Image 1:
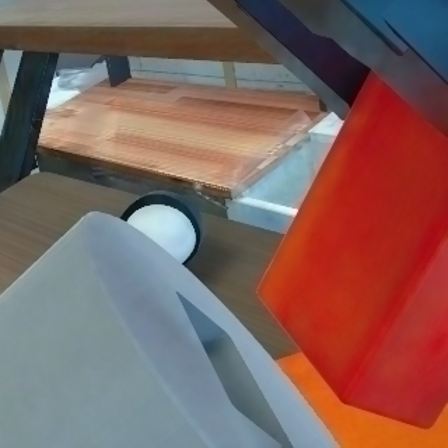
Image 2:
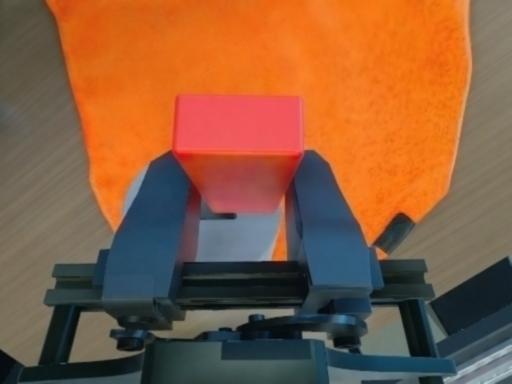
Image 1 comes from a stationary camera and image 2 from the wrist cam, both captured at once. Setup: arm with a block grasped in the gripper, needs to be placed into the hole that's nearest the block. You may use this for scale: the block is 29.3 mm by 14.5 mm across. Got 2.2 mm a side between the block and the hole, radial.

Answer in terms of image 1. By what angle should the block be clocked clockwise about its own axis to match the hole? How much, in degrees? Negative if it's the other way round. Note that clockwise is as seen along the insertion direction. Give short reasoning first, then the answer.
Across its leading end, its midline runs from (289, 342) to (369, 367)
Matched to the hole, that would run from (291, 343) to (368, 366)
So it's rolled about 3° clockwise
So: -3

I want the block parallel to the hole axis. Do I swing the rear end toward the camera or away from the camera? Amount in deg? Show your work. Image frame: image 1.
If it were straight, the block would be seen about 83° from end-on
It's seen about 70° from end-on
Its rear end leans 83 - 70 = 13° toward the camera, so its leading end points away from the camera
So: Away, 13 degrees

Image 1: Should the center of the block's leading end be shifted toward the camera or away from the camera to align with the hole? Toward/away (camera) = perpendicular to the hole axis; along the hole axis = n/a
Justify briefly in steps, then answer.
Image 1: leading end at (330, 355), hole at (230, 365)
Image 2: leading end at (244, 198), hole at (203, 204)
Let g be the gap along the axis, d the offset away from image 1's camera, and s the offset downward in image 1
s ≈ 8.3 mm
In image 1 it looks 13.3 mm out along the axis: 0.97 g + 0.23 d - 0.01 s = 13.3
In image 2 it looks 18.9 mm across the axis (right is positive): -0.61 d + 0.79 s = 18.9
Solving: g = 18.6 mm, d = -20.2 mm
So: Away

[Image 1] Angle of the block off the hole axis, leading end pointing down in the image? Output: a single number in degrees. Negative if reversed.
18

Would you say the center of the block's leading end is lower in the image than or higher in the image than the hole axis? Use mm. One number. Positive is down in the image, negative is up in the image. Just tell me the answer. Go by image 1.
8.3

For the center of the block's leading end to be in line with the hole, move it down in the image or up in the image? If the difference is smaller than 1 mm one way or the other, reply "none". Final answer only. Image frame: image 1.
Up

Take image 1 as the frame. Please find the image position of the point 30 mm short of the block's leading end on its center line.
(423, 190)

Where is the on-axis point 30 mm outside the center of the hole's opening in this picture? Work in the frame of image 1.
(350, 268)

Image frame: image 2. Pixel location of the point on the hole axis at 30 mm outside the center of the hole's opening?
(200, 168)

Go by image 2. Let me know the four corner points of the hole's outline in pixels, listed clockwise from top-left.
(172, 189), (235, 188), (236, 219), (169, 220)

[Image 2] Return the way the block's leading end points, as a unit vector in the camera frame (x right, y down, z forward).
[-0.02, 0.21, 0.98]

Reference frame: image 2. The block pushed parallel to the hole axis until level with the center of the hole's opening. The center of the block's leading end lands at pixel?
(242, 218)

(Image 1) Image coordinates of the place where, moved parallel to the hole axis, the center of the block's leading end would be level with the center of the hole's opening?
(242, 423)

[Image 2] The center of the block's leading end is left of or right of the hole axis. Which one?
Right

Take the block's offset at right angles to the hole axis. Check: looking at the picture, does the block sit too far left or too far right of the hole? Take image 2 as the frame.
Too far right
